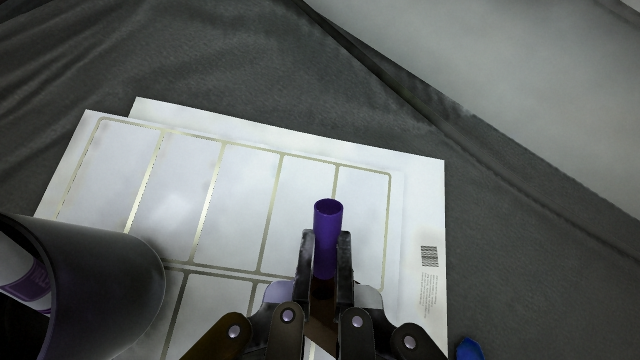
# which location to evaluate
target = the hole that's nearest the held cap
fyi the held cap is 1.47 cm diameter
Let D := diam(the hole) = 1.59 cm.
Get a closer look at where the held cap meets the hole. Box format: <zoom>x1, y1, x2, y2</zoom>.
<zoom>280, 190, 420, 330</zoom>
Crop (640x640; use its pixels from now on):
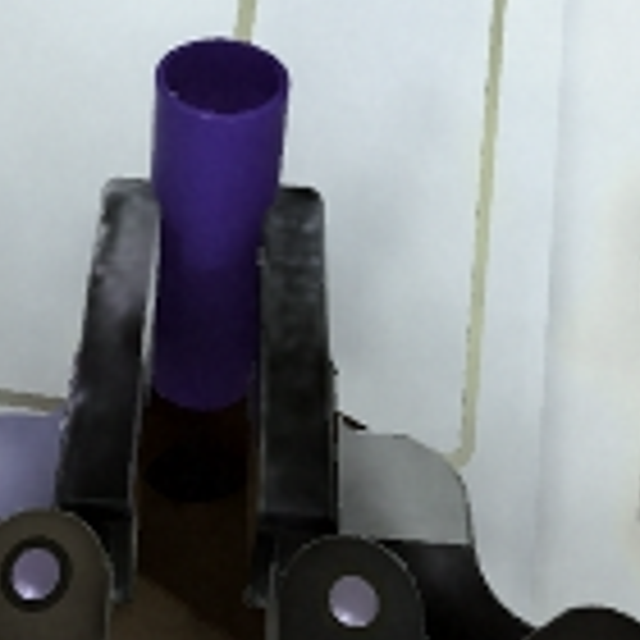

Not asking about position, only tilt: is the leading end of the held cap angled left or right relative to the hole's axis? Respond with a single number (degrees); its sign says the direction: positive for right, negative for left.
-4

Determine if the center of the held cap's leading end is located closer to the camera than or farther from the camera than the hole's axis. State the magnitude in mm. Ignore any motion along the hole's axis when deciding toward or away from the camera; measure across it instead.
farther, 8 mm

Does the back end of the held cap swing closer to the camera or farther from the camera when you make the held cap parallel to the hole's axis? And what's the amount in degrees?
closer, 6 degrees

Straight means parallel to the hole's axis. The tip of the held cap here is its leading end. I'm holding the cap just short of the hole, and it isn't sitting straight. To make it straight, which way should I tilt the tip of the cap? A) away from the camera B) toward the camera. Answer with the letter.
A

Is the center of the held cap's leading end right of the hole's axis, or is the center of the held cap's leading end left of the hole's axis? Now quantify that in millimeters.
right, 1 mm

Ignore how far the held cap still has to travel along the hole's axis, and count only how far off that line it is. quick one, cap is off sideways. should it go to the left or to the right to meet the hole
to the left
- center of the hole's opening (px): (196, 439)
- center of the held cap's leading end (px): (201, 361)
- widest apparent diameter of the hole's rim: 132 px
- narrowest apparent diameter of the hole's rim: 122 px
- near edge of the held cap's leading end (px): (203, 411)
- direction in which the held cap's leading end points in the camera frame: [-0.04, 0.86, 0.51]
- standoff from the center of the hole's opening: 4 mm
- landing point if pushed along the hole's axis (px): (201, 379)
